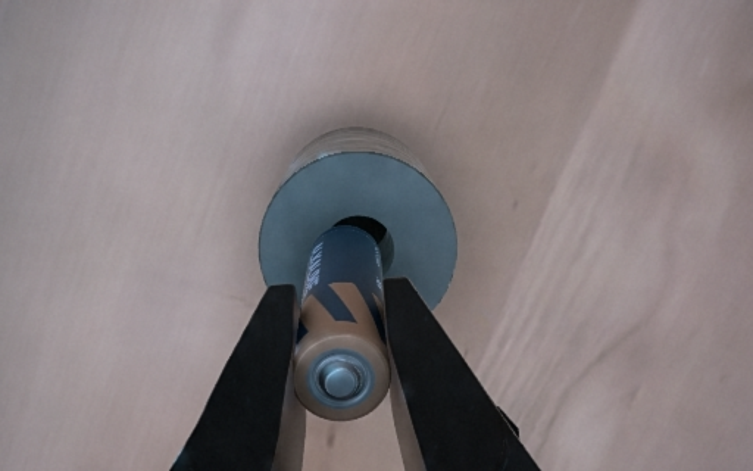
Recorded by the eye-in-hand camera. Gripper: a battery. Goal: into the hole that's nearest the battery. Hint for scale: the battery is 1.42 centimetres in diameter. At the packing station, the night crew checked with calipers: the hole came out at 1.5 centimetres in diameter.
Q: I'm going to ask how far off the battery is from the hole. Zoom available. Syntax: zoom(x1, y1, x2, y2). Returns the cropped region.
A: zoom(210, 150, 440, 380)
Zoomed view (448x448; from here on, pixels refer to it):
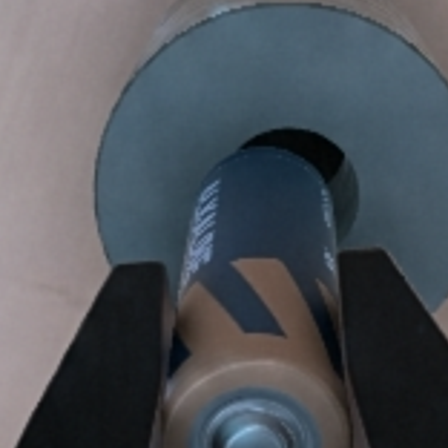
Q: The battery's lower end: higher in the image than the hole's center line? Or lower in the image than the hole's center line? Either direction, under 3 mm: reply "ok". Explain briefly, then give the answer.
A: Leading end at x=263, y=210, hole at x=289, y=196
Gap along the axis ≈ 6.1 mm
Pushed straight in, it lands at x=263, y=195
Its miss has a component of 1.2 px up in the image
Scale that way ≈ 9.15 px/mm
Offset = 1.2 / 9.15 = 0.1 mm
Final answer: ok
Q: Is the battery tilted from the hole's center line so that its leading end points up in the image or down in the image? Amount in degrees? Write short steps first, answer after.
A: Leading end at x=263, y=210
30 mm back along its center line: x=258, y=335
If it were straight, that would be at x=261, y=304
The difference has a component of 31.4 px down in the image
At about 11.44 px/mm, that's 31.4 / 11.44 = 2.7 mm
Its tail end leans asin(2.7 / 30) = 5° that way, so its leading end points up in the image
Final answer: up, 5°
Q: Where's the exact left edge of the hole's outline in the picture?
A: x=218, y=197
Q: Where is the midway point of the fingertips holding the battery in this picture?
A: x=254, y=298
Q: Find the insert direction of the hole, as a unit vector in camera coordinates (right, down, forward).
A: [-0.03, -0.23, 0.97]
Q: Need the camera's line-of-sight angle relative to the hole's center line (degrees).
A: 14°
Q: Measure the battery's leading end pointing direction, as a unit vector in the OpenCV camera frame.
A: [-0.03, -0.32, 0.95]
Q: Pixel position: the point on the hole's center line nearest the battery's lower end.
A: x=289, y=211
